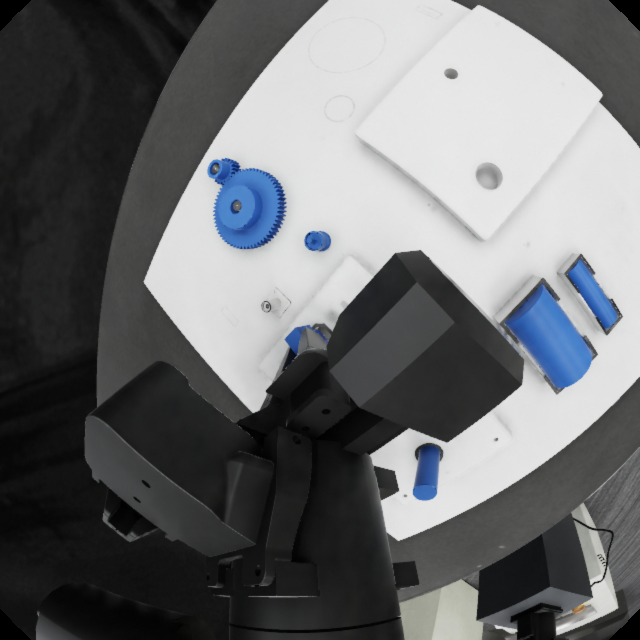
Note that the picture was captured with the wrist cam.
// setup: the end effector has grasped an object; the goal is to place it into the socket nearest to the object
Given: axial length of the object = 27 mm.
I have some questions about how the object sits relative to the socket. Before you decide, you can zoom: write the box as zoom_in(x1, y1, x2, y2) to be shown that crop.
zoom_in(280, 290, 380, 390)
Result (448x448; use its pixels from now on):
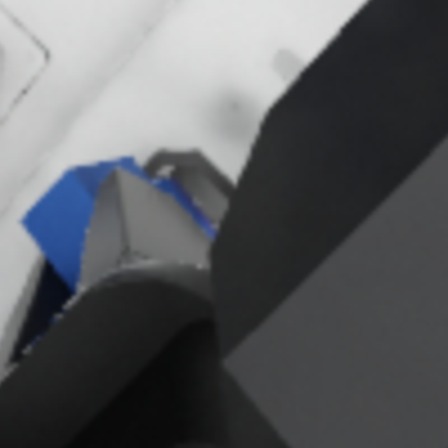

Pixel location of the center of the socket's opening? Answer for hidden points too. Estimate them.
(201, 213)

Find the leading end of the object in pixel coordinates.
(184, 224)

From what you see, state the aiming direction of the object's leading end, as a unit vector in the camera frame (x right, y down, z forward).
[0.50, -0.09, 0.86]

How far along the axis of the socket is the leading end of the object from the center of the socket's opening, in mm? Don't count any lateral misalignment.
3 mm

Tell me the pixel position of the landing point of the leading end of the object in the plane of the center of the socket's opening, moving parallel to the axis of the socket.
(192, 218)
